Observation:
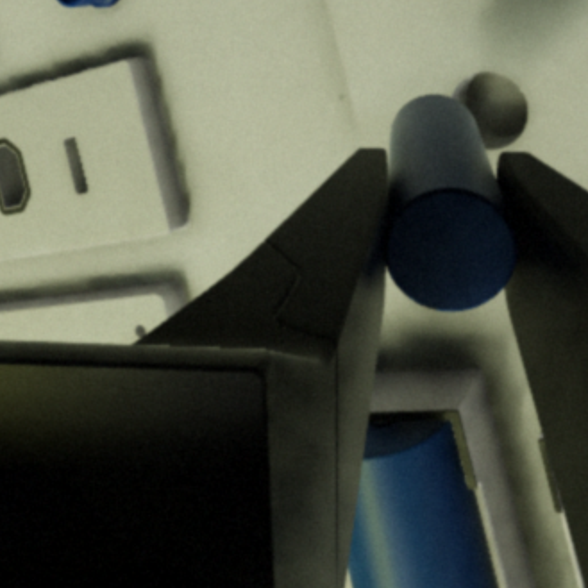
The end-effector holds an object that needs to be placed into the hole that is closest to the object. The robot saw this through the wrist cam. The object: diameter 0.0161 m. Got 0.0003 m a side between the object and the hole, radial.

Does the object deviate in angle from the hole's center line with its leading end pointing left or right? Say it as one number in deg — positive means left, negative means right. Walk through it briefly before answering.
Leading end at [433, 136]
30 mm back along its center line: [442, 195]
If it were straight, that would be at [375, 173]
The difference has a component of 63.4 px right
At about 6.51 px/mm, that's 63.4 / 6.51 = 9.7 mm
Its tail end leans asin(9.7 / 30) = 19° that way, so its leading end points left
Final answer: 19

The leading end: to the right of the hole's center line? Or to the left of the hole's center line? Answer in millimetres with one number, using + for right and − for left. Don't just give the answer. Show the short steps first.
Leading end at [433, 136], hole at [488, 110]
Gap along the axis ≈ 27.0 mm
Pushed straight in, it lands at [469, 112]
Its miss has a component of 18.2 px left
Scale that way ≈ 4.59 px/mm
Offset = 18.2 / 4.59 = 4.0 mm
Final answer: -4.0

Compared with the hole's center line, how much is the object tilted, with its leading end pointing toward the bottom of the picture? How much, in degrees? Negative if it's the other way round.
-5

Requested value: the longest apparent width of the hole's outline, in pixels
80 px

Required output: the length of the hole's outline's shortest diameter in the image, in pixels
75 px
